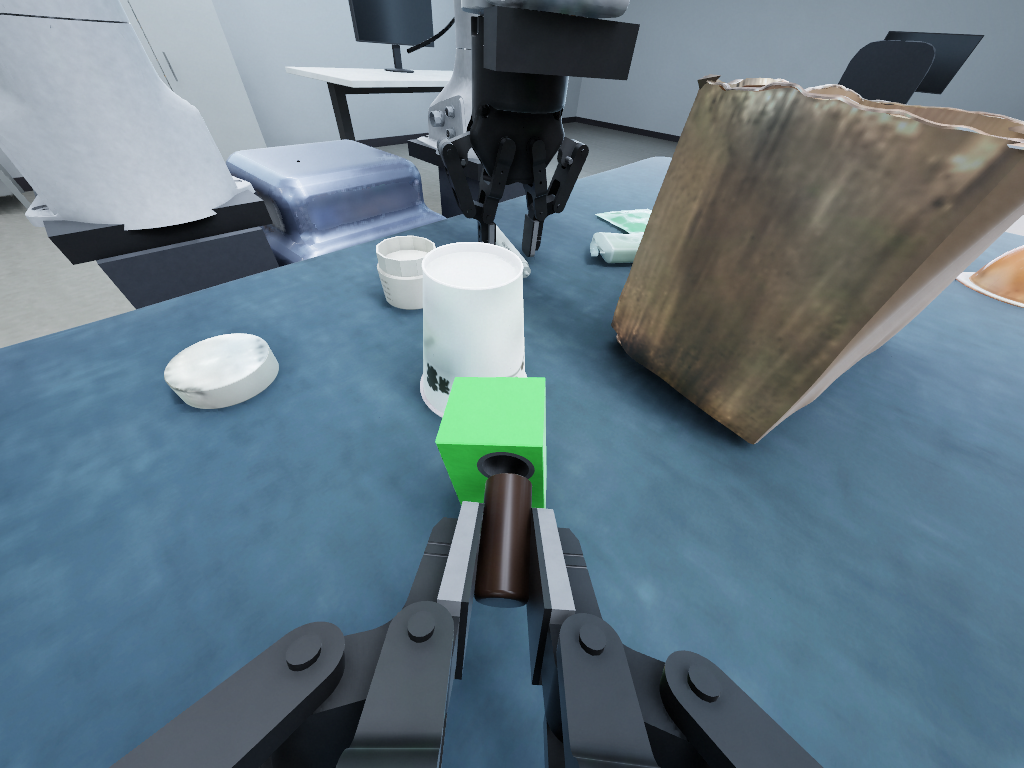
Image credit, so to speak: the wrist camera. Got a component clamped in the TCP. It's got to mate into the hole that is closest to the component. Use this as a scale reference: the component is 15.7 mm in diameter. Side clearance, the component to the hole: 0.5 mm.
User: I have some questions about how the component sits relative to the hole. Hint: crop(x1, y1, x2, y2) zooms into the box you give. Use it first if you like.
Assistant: crop(400, 400, 660, 660)
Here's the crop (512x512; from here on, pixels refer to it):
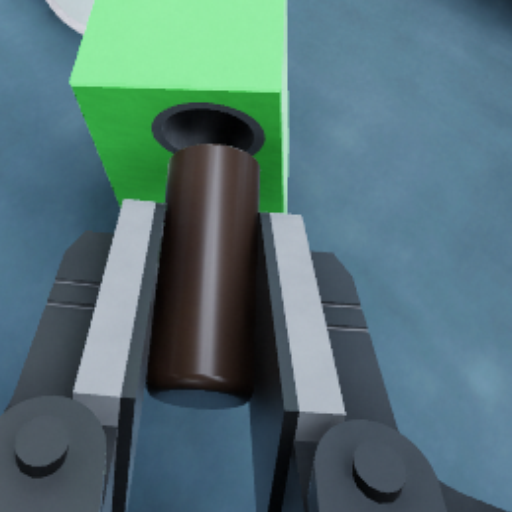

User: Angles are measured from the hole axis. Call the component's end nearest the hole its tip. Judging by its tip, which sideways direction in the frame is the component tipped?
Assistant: Left

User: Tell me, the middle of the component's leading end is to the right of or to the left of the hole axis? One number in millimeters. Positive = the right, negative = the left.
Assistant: +1.7

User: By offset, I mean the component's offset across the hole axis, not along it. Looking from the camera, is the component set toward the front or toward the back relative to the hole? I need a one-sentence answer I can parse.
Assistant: It is set toward the front.
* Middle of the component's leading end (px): [214, 165]
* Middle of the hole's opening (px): [207, 134]
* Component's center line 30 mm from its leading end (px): [201, 365]
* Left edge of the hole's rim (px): [162, 129]
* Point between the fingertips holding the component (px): [205, 286]
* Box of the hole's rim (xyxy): [162, 108, 253, 158]
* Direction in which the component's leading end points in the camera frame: [0.06, -0.72, 0.69]
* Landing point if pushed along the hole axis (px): [218, 130]
